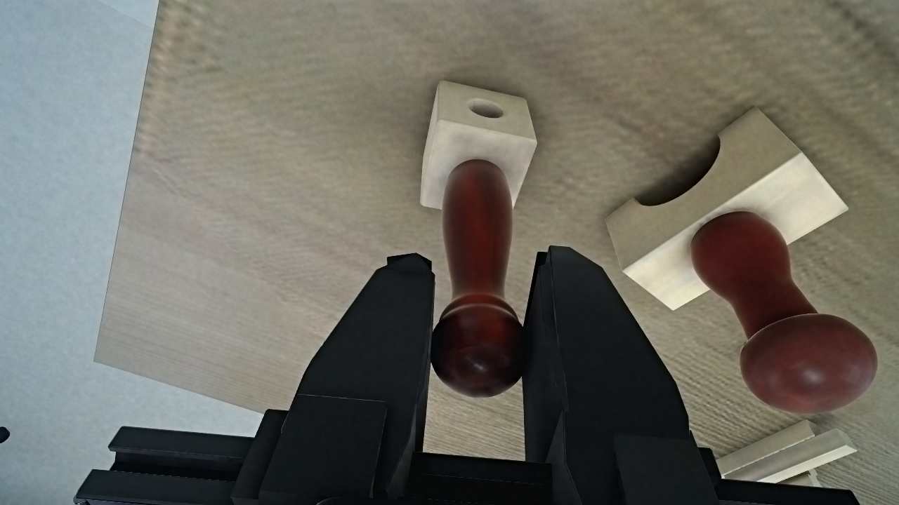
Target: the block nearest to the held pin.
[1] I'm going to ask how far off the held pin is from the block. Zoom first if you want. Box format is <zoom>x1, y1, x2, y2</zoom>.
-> <zoom>370, 0, 760, 390</zoom>
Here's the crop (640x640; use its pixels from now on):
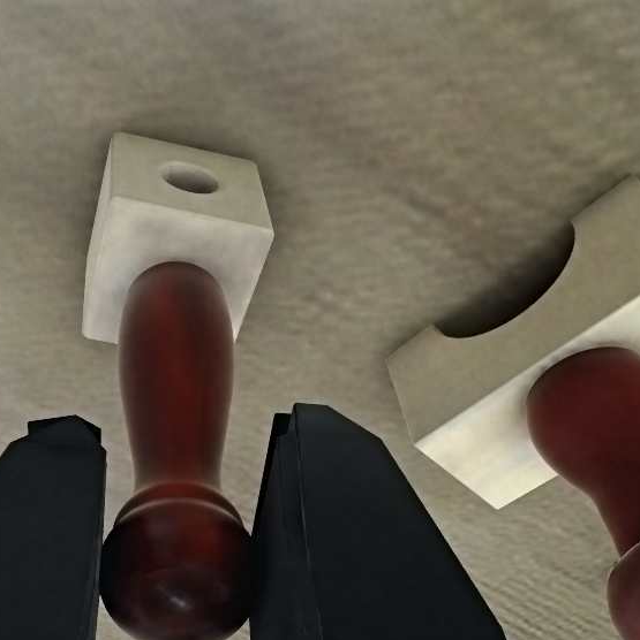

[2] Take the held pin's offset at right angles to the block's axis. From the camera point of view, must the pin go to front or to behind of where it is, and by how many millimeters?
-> To front, 2.1 mm

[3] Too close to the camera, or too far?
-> Too far.

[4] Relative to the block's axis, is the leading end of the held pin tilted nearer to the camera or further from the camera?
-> Further

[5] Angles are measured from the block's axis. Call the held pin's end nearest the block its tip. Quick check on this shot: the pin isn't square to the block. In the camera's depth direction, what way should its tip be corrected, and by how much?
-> Toward the camera, 4°
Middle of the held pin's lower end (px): [174, 304]
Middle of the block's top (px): [173, 289]
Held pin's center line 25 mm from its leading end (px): [176, 384]
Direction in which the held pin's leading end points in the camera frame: [0.04, -0.60, 0.80]
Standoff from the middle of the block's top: 1.7 mm
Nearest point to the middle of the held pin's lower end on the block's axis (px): [173, 295]
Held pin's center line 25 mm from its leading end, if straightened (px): [176, 394]
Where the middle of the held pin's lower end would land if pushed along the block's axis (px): [174, 299]
